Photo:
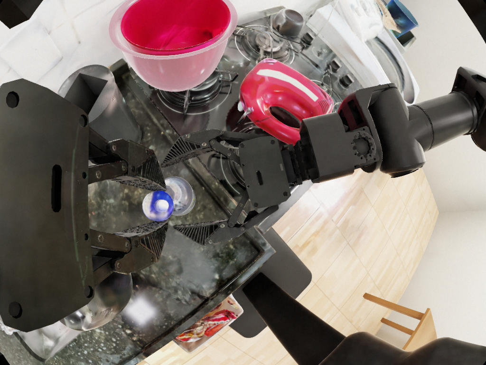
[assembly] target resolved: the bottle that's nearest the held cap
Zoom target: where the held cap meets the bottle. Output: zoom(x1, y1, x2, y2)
zoom(110, 160, 210, 260)
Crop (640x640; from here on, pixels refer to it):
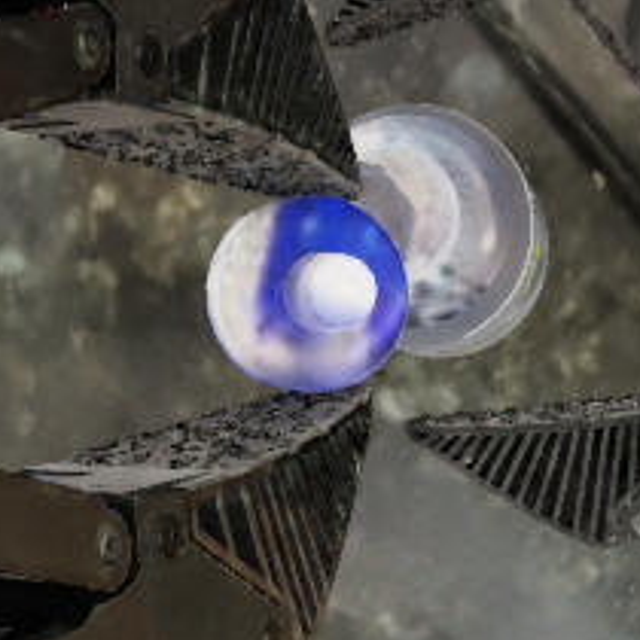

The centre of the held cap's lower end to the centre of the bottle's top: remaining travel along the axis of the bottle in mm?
Hard to tell when looking along the axis: probably 13 to 38 mm. A side view would settle it.

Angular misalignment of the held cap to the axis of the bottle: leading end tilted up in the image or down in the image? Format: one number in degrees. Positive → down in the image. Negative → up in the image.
1

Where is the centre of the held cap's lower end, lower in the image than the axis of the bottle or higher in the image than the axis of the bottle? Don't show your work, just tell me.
Lower

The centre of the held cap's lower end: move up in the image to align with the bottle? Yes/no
Yes
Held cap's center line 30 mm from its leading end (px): (341, 291)
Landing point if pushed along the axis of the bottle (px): (316, 295)
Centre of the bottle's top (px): (345, 225)
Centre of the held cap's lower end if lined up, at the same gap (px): (329, 217)
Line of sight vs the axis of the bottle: 8°
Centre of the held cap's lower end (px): (296, 294)
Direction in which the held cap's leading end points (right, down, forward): [-0.59, 0.12, 0.80]
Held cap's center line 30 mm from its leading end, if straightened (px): (262, 293)
